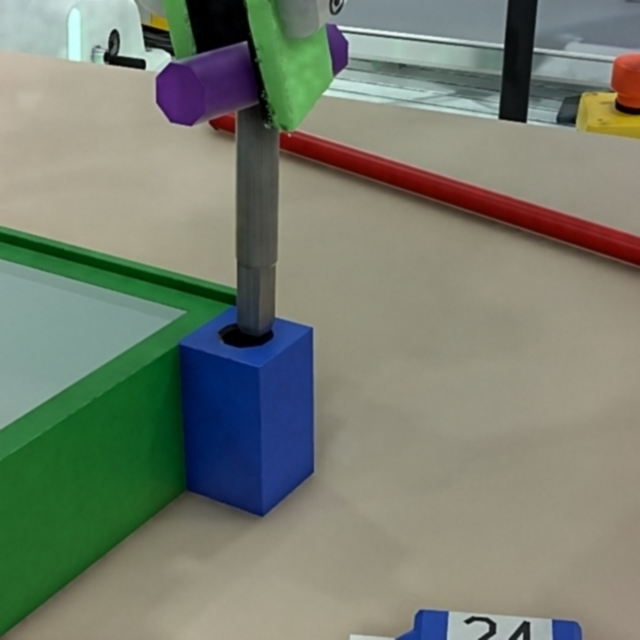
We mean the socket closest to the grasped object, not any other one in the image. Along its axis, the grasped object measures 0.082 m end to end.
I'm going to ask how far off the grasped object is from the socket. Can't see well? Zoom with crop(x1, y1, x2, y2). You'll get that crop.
crop(160, 250, 320, 410)
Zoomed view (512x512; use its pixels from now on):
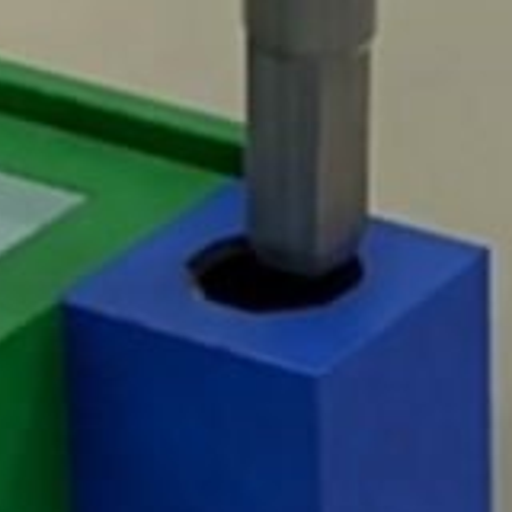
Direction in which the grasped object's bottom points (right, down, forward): [-0.03, 0.92, 0.38]

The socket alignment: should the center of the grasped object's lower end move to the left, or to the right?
Left

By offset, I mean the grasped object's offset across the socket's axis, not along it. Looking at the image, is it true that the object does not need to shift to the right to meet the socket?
Yes
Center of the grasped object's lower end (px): [306, 261]
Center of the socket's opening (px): [273, 270]
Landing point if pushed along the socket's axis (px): [306, 277]

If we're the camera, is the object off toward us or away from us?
toward us

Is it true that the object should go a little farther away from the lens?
Yes
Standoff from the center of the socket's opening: 1.5 mm
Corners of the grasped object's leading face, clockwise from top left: [250, 265], [295, 240], [361, 257], [317, 283]
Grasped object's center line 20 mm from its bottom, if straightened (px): [300, 53]
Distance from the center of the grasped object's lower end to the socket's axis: 3.2 mm
